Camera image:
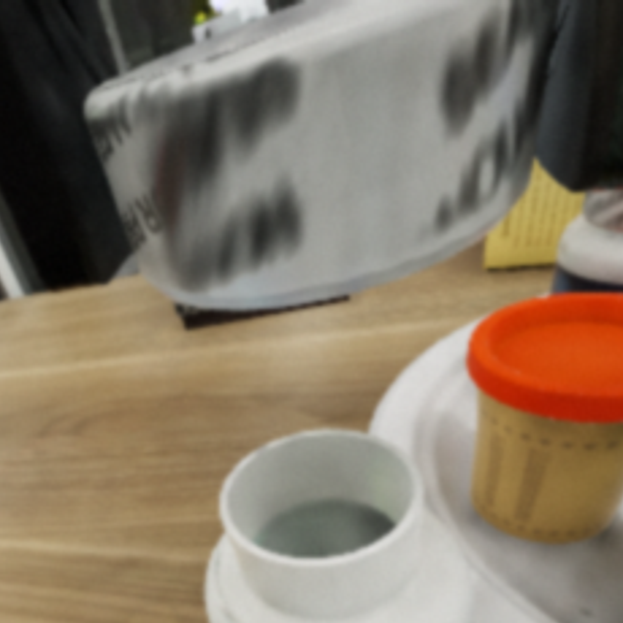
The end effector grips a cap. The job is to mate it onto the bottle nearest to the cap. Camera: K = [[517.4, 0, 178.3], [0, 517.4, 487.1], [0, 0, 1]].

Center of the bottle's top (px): (315,488)
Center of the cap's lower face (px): (314,228)
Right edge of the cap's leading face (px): (516,177)
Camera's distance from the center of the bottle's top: 8.3 cm
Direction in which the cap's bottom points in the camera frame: [0.28, 0.72, 0.64]
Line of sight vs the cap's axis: 72 degrees
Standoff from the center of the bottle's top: 37.8 mm
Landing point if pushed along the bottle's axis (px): (342,488)
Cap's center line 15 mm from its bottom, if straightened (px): (296,52)
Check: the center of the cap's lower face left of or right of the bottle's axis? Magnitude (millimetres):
Right, 4.0 mm
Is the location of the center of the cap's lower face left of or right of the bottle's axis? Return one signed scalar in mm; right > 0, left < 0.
4.0
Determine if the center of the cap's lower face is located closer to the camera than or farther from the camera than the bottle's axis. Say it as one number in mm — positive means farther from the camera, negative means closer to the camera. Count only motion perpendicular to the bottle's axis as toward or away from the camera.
-0.8
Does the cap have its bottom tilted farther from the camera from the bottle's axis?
Yes
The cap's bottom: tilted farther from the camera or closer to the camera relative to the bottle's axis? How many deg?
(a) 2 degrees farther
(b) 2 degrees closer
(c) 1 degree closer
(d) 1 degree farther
a
